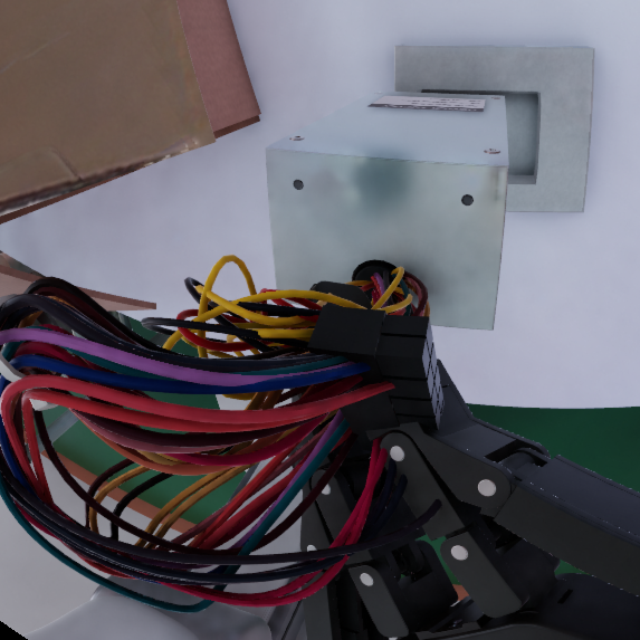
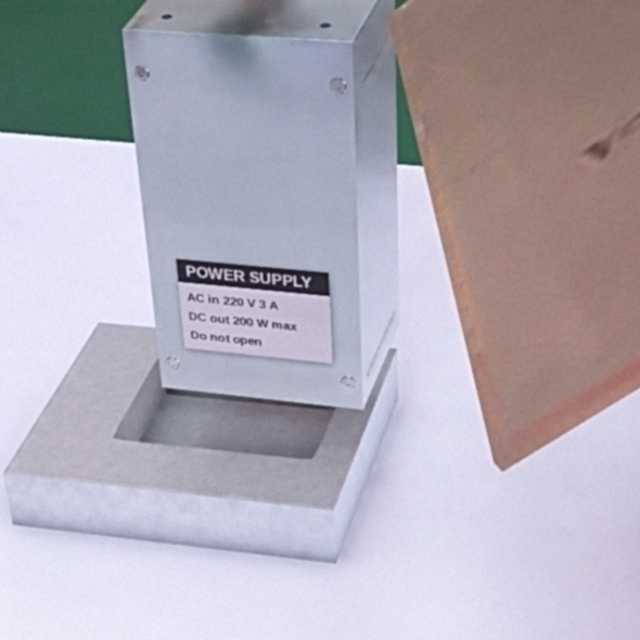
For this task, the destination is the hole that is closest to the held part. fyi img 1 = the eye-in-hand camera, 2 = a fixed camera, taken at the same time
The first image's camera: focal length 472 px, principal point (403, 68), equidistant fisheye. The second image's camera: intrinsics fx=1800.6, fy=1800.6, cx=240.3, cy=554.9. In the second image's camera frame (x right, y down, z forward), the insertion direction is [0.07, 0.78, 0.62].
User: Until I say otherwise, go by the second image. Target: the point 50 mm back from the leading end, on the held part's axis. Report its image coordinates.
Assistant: (276, 247)
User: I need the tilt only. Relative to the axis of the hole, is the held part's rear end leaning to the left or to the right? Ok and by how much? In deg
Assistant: 0°
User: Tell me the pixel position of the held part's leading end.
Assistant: (282, 355)
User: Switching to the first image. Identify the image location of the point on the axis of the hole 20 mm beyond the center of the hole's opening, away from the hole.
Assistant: (476, 144)
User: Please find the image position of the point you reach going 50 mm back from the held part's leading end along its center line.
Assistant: (425, 164)
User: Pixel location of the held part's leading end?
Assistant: (437, 142)
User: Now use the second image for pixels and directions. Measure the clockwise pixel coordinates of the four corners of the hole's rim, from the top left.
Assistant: (159, 353), (351, 370), (313, 460), (110, 439)
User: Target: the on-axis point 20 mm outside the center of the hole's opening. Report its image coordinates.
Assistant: (229, 364)
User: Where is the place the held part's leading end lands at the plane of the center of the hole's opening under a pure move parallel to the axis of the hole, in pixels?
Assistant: (286, 414)
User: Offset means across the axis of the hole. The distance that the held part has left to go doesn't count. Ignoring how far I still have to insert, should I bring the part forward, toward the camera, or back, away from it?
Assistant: I should bring it back.
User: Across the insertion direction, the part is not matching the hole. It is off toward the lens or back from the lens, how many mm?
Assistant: Toward the lens, 10.7 mm.
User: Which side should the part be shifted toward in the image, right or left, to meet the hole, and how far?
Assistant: Left, 22.2 mm
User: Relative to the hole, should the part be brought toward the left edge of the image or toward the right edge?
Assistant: It should be brought toward the left edge.
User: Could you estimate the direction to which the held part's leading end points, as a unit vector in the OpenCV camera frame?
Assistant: [0.07, 0.78, 0.62]
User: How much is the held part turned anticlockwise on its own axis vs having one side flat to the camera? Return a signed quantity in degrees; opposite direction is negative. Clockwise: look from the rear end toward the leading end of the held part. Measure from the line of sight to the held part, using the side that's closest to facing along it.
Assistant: -18
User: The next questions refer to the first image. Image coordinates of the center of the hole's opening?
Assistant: (477, 137)
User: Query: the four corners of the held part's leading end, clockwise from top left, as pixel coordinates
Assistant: (375, 90), (504, 95), (499, 192), (375, 183)
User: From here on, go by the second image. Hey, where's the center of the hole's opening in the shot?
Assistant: (233, 404)
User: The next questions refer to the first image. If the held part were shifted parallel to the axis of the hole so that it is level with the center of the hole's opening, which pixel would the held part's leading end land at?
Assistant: (442, 132)
